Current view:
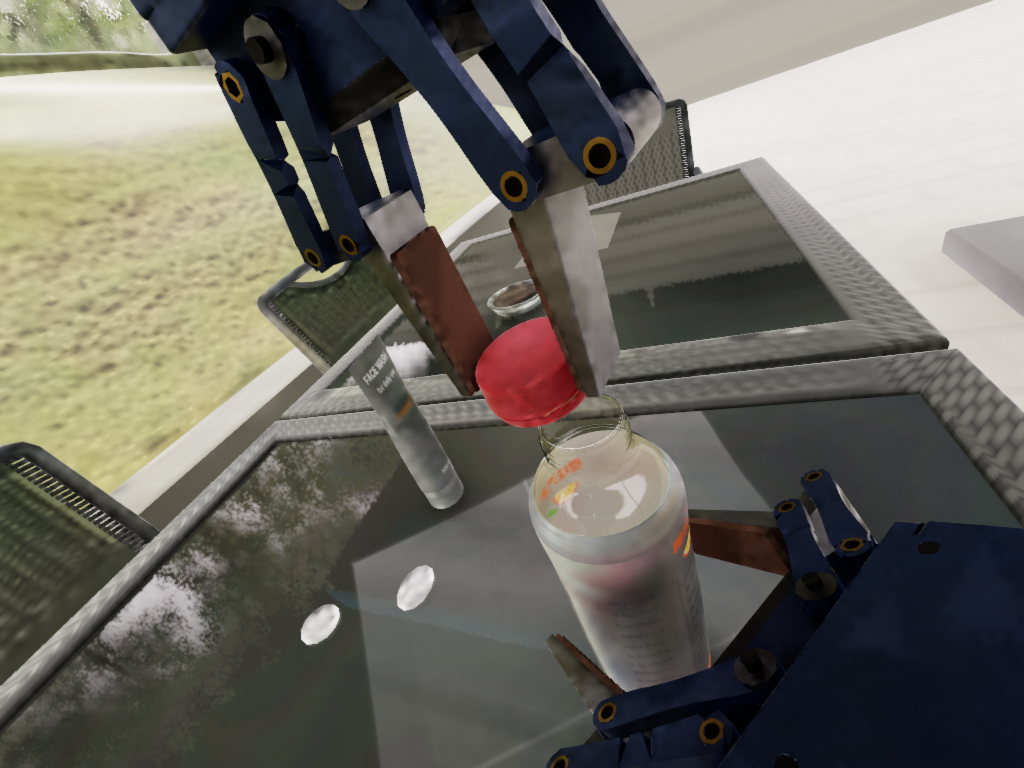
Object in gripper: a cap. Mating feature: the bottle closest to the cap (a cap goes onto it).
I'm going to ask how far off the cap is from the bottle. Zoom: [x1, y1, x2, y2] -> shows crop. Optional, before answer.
[450, 300, 660, 510]
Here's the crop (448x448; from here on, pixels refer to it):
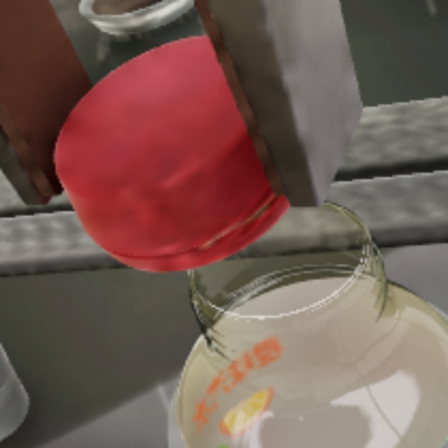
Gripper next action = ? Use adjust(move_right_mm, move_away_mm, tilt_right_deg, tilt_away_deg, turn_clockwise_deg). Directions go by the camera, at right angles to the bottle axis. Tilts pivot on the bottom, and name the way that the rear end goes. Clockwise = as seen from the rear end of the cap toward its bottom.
adjust(8.0, -9.9, 8, 6, 0)
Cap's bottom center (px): (202, 188)
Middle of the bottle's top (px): (277, 255)
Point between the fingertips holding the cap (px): (181, 157)
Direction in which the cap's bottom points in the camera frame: [0.43, 0.69, 0.58]
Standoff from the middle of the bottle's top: 10.2 mm
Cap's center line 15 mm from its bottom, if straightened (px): (175, 112)
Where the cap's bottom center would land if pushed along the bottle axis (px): (219, 235)
